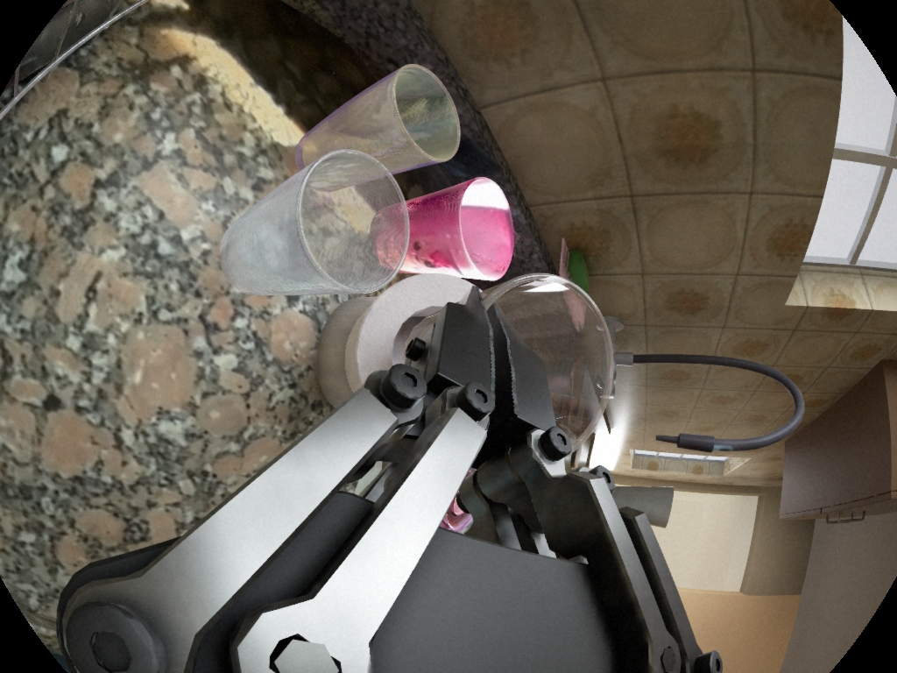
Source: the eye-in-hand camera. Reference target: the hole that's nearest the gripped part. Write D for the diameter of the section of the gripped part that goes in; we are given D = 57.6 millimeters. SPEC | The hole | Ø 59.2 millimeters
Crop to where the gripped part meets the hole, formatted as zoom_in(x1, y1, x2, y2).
zoom_in(320, 240, 570, 490)
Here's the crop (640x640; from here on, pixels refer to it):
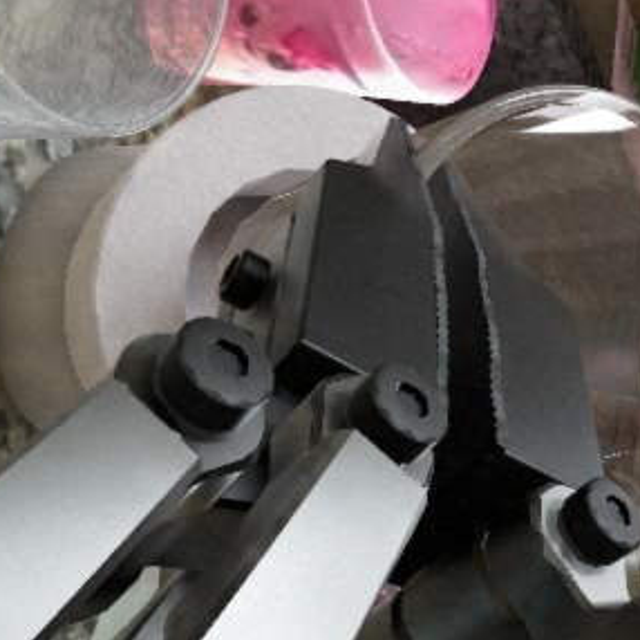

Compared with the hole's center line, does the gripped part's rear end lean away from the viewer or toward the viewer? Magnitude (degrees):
1° toward

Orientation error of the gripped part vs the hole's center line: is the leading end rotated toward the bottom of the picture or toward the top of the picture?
Up
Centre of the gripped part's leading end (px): (320, 300)
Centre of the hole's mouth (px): (312, 298)
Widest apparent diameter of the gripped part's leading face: 225 px
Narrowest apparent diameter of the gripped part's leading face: 208 px
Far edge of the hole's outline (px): (427, 283)
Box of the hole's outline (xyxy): [183, 169, 428, 428]
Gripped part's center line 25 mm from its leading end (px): (367, 307)
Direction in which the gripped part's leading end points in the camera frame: [-0.38, 0.00, 0.93]
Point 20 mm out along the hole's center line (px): (348, 293)
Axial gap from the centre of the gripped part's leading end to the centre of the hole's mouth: 4.4 mm
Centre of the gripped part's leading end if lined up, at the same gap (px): (319, 297)
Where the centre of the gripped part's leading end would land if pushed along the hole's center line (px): (312, 301)
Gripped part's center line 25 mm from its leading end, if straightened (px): (368, 294)
